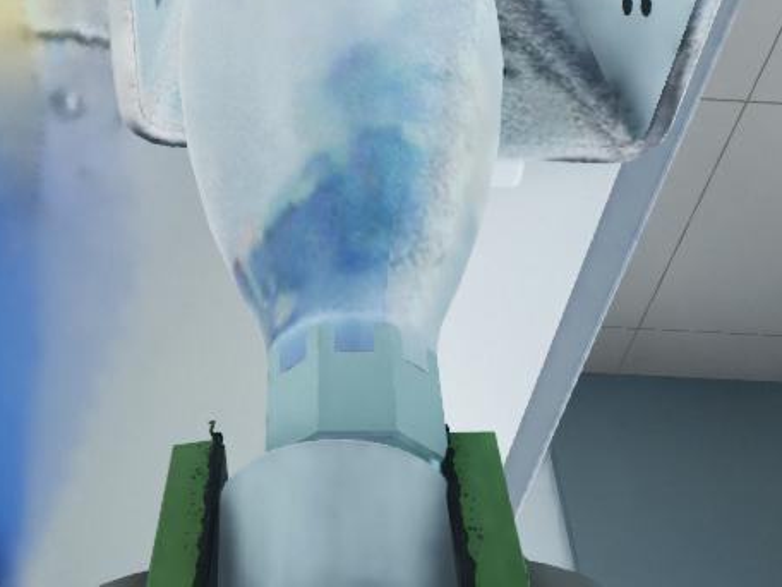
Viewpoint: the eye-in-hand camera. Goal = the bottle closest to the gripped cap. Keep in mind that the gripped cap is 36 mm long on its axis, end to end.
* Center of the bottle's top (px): [356, 479]
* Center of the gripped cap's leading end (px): [335, 497]
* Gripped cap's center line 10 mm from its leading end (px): [337, 565]
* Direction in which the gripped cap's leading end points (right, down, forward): [0.01, -0.63, 0.77]

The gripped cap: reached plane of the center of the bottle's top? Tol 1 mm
No
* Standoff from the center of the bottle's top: 2.7 mm
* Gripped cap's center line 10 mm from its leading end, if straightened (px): [337, 565]
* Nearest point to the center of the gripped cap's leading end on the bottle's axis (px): [356, 497]
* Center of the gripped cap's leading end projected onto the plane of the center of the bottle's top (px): [335, 479]
